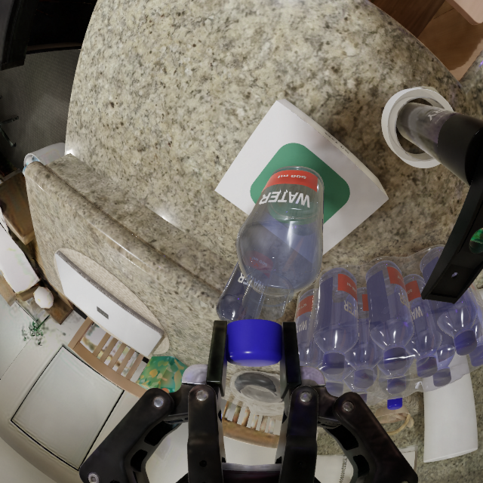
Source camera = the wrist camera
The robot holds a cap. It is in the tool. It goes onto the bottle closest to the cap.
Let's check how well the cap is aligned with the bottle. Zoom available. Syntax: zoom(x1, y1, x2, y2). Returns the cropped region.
zoom(210, 260, 320, 370)
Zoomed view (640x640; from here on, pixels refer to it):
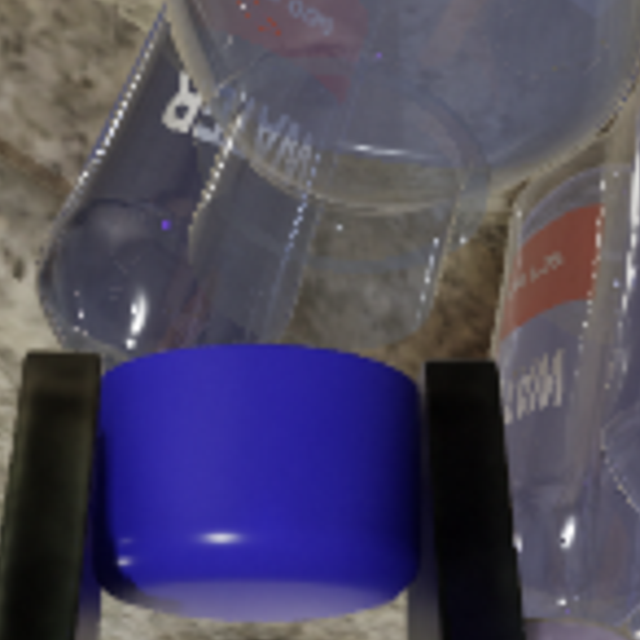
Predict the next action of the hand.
Tilt the cap's rear end 16.5° to the left and 13.1° nearer to the camera, pivoting on its leading end. Move the cap 1 mm to the right and 4 mm nearer to the camera. Then push it straight on.
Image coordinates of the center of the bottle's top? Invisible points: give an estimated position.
(306, 275)
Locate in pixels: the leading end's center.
(256, 397)
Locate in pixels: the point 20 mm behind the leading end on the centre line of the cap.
(252, 603)
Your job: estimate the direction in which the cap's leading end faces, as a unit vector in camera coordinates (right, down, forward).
[0.04, -0.78, 0.62]
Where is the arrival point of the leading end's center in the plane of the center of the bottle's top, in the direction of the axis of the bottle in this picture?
(290, 296)
